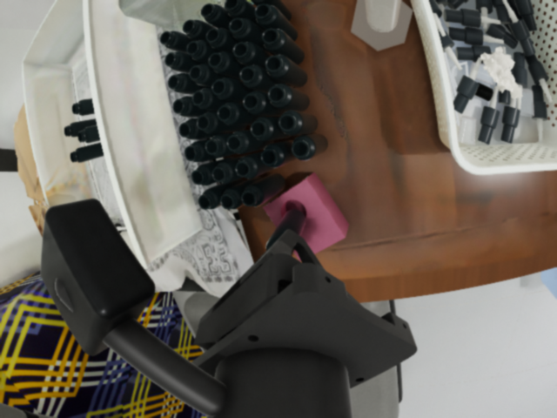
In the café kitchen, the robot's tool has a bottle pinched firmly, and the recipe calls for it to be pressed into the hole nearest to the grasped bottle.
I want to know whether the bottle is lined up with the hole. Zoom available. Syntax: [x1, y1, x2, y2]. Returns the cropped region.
[250, 180, 350, 280]
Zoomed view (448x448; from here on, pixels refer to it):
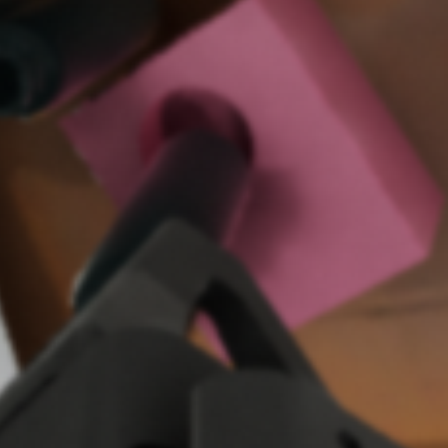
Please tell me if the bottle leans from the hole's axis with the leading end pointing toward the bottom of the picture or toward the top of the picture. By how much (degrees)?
3° up
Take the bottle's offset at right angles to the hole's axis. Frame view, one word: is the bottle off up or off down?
down
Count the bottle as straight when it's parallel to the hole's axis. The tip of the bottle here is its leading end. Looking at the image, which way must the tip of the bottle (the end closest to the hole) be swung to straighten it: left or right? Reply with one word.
right
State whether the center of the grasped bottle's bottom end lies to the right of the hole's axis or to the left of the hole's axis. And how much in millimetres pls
2.9 mm right
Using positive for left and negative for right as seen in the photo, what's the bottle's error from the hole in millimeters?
-2.9 mm
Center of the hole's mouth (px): (195, 145)
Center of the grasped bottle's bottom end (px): (202, 175)
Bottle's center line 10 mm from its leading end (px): (191, 196)
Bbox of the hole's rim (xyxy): [138, 87, 253, 201]
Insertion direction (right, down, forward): [0.33, -0.28, 0.90]
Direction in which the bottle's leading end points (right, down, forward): [0.25, -0.34, 0.91]
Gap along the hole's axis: 5.2 mm
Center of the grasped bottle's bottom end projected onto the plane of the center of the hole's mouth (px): (209, 166)
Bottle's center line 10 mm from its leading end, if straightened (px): (186, 193)
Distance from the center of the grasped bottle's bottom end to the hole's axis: 4.9 mm
